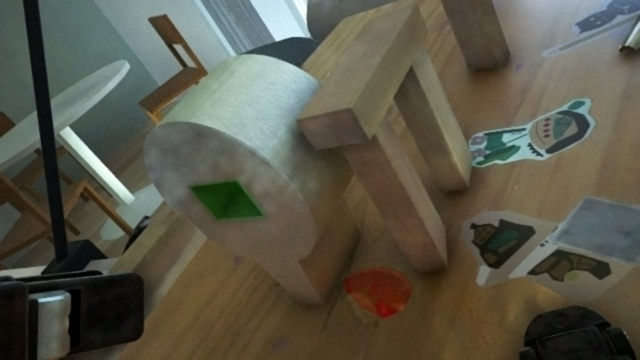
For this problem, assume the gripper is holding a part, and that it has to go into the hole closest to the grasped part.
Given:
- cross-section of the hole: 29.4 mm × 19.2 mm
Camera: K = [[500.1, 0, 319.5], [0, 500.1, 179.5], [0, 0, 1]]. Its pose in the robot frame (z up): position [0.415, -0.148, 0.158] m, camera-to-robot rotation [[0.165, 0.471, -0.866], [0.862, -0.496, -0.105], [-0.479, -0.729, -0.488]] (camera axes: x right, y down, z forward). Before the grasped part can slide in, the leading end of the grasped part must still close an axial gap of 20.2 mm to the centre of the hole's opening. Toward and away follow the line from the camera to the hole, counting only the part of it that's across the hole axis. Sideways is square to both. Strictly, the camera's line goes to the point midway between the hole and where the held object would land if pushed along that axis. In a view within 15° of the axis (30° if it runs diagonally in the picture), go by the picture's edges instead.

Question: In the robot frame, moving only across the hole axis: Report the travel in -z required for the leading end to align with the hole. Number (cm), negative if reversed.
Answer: 0.54
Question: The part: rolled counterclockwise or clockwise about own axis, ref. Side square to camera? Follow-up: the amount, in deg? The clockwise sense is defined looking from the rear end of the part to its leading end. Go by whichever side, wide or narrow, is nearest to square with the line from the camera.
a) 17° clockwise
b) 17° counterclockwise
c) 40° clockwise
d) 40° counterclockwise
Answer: a
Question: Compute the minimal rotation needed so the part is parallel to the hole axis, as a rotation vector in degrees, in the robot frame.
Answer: [0, 0, 0]
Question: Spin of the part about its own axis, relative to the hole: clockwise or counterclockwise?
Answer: counterclockwise
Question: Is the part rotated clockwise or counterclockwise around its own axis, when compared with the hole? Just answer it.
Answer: counterclockwise
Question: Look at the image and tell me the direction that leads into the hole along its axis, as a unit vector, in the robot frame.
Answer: [-0.77, 0.63, 0.00]
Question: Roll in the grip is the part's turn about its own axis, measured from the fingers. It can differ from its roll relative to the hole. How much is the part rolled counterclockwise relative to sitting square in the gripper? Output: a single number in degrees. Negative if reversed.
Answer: 8
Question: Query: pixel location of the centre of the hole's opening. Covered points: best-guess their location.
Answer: (226, 201)
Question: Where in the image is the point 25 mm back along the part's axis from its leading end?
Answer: (138, 280)
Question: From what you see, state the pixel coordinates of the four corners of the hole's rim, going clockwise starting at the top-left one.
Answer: (190, 187), (236, 181), (263, 215), (217, 219)
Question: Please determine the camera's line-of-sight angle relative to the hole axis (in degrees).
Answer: 61
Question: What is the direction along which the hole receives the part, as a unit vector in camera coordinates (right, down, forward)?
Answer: [0.42, -0.68, 0.60]
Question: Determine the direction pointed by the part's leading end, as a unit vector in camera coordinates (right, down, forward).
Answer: [0.42, -0.68, 0.60]
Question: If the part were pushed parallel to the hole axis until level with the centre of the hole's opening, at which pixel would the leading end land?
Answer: (208, 193)
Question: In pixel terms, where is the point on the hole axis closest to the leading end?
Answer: (198, 238)
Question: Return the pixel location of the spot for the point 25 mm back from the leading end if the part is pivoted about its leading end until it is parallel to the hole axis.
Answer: (138, 280)
